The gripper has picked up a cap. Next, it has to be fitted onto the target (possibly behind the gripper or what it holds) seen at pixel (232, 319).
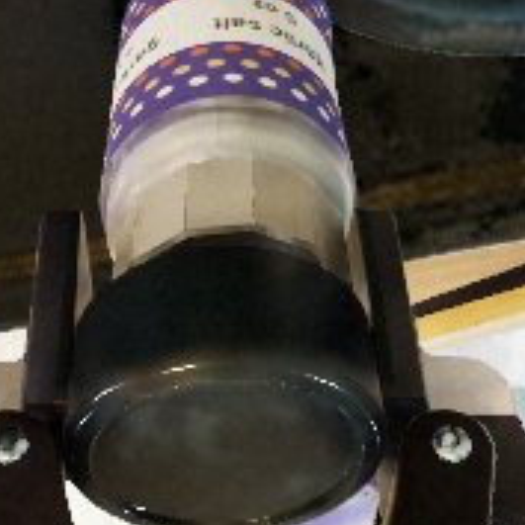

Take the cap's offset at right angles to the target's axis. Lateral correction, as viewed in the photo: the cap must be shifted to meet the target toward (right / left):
Right

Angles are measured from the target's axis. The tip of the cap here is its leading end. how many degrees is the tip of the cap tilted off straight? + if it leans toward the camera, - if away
+5°

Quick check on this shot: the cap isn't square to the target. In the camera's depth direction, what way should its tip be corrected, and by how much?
Away from the camera, 5°

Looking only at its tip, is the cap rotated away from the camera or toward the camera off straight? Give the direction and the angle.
Toward the camera, 5°

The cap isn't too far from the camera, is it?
No, it isn't.
